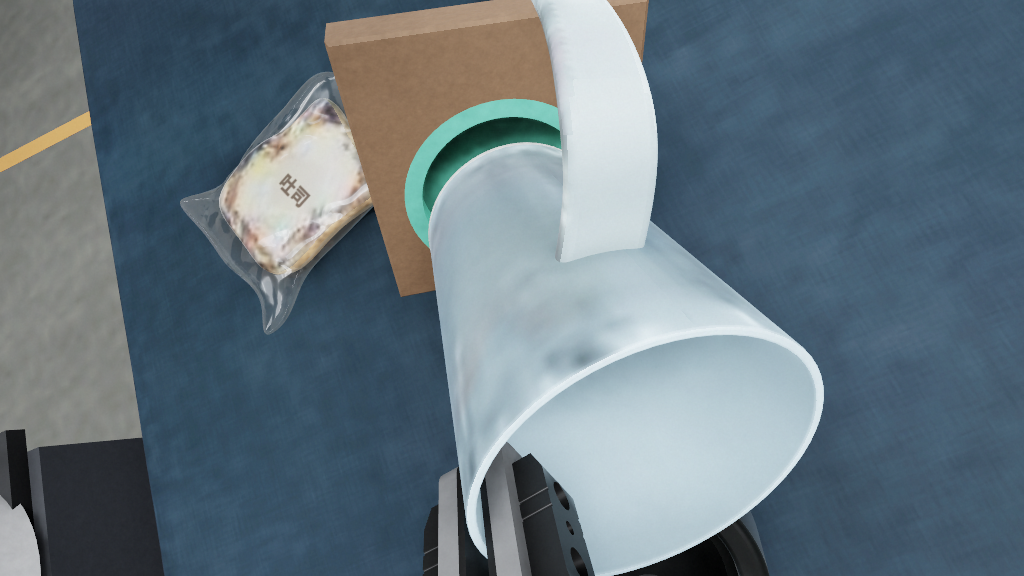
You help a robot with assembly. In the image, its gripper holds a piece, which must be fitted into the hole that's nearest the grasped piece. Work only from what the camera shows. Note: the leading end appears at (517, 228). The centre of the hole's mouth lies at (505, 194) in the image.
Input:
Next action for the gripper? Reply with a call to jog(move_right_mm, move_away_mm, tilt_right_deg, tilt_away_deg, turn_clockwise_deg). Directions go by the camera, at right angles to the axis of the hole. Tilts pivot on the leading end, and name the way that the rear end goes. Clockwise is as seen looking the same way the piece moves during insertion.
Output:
jog(0.0, 3.9, -5, 7, 0)
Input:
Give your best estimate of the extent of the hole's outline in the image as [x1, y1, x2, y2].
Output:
[423, 117, 584, 257]
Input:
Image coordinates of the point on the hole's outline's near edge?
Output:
(480, 122)
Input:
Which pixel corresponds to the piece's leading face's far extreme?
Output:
(540, 292)
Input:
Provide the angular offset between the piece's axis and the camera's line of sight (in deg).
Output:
33
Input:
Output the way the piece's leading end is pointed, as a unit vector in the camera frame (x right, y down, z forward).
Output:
[-0.25, -0.56, 0.79]
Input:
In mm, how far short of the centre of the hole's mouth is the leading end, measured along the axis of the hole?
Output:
26.5 mm
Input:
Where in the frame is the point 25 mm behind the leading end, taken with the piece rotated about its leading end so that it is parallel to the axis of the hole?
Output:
(533, 275)
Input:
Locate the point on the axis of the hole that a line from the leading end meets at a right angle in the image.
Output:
(519, 235)
